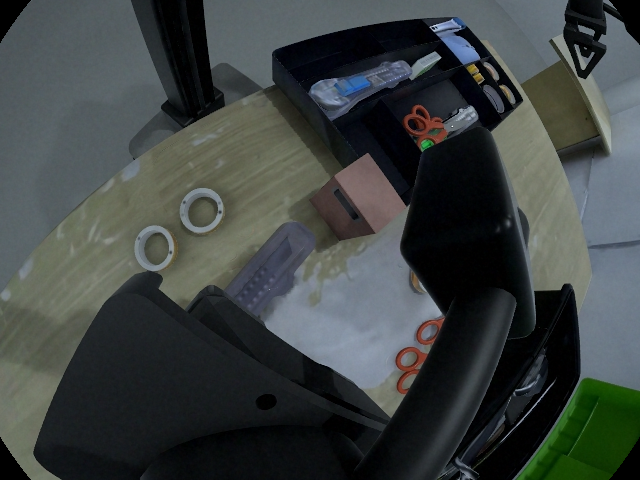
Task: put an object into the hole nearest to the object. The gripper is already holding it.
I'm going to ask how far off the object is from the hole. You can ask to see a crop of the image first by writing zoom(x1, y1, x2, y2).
zoom(180, 140, 400, 360)
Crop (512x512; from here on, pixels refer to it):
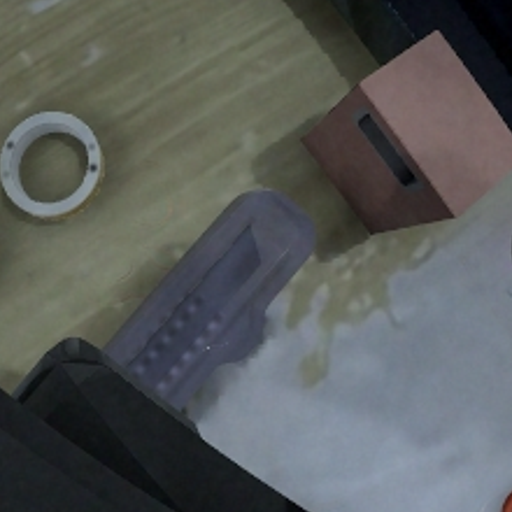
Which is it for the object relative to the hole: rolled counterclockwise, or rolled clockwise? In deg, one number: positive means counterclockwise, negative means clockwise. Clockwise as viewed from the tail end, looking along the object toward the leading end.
-15
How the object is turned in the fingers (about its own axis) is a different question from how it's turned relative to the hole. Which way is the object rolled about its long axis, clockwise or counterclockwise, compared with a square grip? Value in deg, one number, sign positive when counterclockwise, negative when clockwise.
-1
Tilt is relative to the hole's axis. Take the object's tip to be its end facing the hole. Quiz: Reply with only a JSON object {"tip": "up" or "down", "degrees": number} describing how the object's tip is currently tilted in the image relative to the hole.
{"tip": "up", "degrees": 11}
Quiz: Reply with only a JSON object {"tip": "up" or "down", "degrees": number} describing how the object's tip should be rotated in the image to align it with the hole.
{"tip": "down", "degrees": 11}
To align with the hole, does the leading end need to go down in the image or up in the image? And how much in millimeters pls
4 mm down
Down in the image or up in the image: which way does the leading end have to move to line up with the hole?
down
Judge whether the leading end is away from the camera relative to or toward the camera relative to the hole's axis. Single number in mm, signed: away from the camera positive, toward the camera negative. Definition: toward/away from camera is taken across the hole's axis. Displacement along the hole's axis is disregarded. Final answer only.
-7
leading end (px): (291, 205)
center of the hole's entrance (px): (386, 151)
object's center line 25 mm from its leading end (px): (226, 281)
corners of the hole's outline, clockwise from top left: (355, 122), (368, 112), (418, 181), (403, 187)
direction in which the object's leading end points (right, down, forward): [0.62, -0.74, 0.25]
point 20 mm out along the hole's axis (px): (332, 193)
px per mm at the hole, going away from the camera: 1.5
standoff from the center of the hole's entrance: 32 mm
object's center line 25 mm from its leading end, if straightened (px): (212, 266)
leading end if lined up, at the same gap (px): (296, 221)
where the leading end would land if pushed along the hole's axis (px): (386, 133)
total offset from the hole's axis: 8 mm
